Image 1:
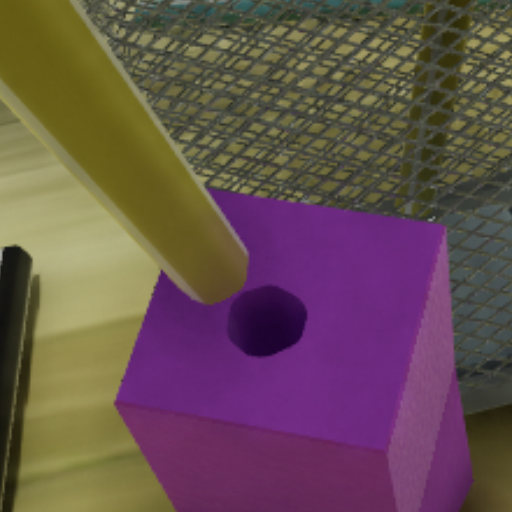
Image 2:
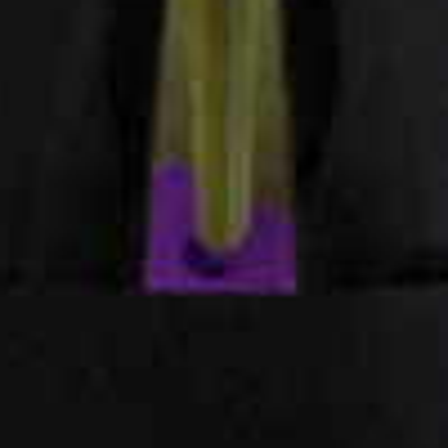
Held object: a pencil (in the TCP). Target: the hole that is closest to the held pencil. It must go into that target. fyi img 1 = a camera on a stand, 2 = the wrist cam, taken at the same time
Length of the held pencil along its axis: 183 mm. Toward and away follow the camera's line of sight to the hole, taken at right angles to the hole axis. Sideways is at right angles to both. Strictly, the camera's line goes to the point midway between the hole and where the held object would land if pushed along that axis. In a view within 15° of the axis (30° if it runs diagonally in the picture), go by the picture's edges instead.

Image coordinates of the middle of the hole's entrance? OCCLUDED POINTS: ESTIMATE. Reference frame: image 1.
(266, 320)
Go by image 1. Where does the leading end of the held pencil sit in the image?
(211, 266)
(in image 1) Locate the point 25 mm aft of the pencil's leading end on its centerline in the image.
(142, 180)
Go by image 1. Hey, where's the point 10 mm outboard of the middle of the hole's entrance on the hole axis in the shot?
(250, 271)
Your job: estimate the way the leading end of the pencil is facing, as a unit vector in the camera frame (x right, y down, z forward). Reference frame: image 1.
[0.12, 0.17, 0.98]
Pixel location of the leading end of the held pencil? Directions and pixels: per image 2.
(222, 231)
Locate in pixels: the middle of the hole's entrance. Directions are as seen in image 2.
(210, 254)
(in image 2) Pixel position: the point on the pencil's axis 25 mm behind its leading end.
(222, 151)
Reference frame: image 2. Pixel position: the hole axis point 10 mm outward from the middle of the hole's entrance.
(202, 241)
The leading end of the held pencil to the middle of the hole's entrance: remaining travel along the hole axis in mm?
14 mm
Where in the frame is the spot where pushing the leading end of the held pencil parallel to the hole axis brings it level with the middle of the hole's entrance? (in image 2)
(232, 251)
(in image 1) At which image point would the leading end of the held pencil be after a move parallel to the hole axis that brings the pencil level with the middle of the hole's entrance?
(236, 335)
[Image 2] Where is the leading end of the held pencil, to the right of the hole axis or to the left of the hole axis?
Right
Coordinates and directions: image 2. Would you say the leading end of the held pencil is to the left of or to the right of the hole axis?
Right
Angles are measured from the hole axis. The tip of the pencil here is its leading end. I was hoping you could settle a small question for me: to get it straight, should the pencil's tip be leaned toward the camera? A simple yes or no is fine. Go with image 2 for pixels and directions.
No
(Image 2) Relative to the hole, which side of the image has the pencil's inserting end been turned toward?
Left
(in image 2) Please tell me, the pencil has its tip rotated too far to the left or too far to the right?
Too far to the left.
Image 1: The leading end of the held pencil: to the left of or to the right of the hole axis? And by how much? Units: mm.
3 mm left
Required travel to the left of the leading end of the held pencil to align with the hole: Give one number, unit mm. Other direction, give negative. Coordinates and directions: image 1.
-3
